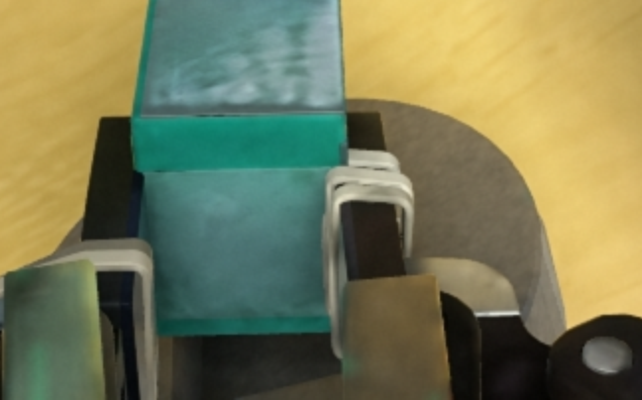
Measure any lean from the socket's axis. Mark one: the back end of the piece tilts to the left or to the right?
right
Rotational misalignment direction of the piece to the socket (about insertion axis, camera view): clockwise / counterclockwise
clockwise
